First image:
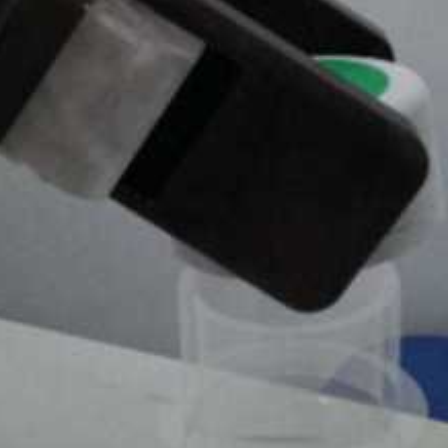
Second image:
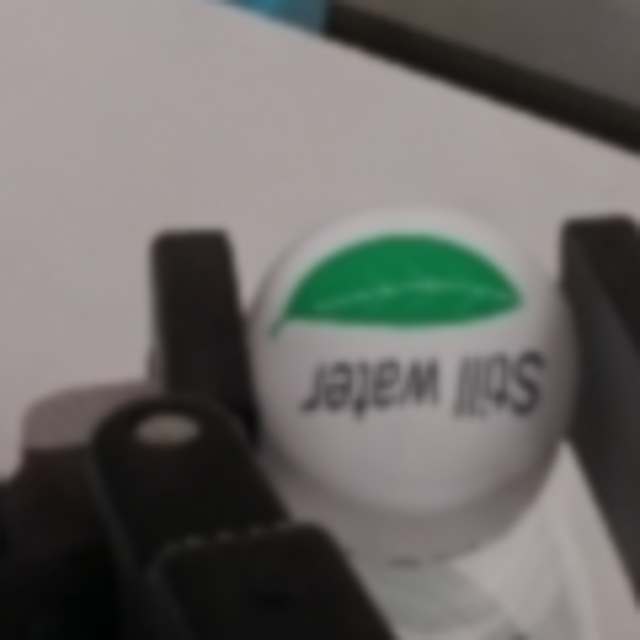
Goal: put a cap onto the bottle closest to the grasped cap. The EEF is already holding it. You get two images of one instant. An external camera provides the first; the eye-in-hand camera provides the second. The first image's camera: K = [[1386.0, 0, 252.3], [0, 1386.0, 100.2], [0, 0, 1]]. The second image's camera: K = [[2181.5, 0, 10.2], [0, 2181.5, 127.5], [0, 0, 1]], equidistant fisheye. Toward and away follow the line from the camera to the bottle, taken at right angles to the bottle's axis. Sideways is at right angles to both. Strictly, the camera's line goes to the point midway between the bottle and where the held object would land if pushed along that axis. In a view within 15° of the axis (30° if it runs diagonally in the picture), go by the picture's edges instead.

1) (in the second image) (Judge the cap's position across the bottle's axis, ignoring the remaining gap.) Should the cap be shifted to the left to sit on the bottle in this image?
No

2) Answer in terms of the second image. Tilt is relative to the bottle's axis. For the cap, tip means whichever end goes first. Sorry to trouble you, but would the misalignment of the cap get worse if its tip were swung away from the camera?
Yes
